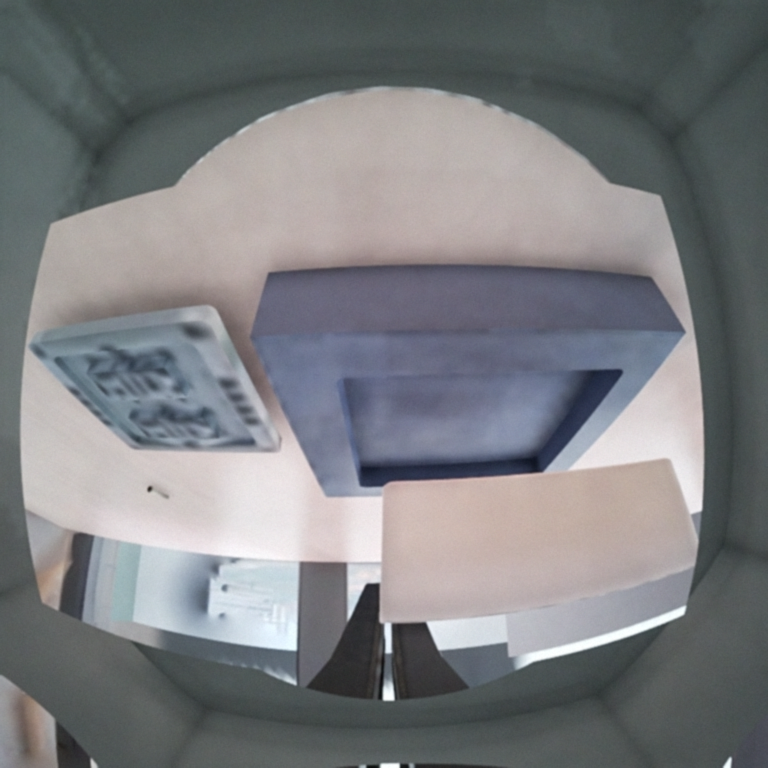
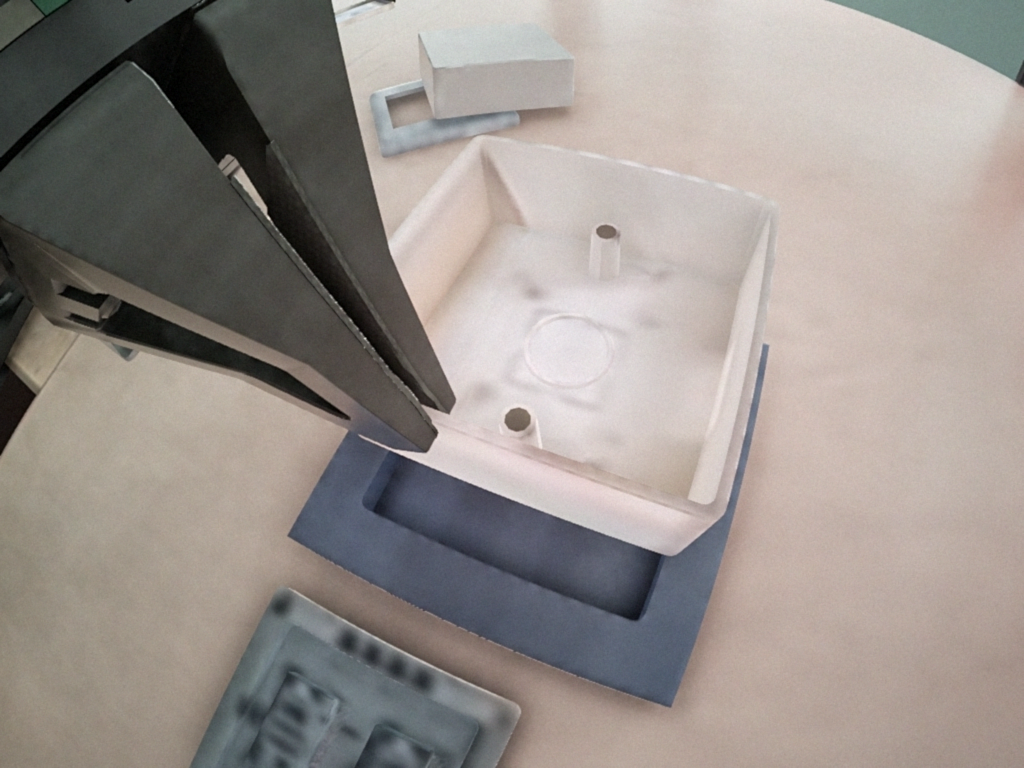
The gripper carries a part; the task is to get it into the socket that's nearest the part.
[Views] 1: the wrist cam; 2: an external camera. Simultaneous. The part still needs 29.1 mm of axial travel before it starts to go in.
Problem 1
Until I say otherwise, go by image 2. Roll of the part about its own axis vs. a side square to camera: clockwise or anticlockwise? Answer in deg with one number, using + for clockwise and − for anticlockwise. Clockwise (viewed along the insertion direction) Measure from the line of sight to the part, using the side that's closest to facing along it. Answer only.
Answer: 20
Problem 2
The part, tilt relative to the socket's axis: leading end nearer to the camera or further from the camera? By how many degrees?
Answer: 0°
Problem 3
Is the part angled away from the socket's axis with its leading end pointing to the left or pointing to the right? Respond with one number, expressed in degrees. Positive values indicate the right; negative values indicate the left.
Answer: 1
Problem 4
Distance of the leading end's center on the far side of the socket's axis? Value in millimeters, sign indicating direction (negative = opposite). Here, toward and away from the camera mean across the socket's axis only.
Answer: 8.9
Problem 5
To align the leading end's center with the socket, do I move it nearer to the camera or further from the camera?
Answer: Nearer
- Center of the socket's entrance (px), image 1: (470, 443)
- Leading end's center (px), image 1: (507, 517)
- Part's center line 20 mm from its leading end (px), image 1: (514, 573)
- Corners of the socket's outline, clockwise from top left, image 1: (335, 377), (626, 368), (539, 476), (359, 487)
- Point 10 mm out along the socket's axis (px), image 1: (473, 468)
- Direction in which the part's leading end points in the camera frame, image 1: [-0.01, -0.81, 0.58]
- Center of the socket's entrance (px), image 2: (551, 433)
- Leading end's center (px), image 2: (568, 353)
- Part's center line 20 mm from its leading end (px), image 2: (568, 304)
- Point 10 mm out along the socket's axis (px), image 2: (551, 417)
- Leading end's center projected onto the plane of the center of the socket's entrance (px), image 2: (566, 407)
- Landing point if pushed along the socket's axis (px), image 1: (495, 443)
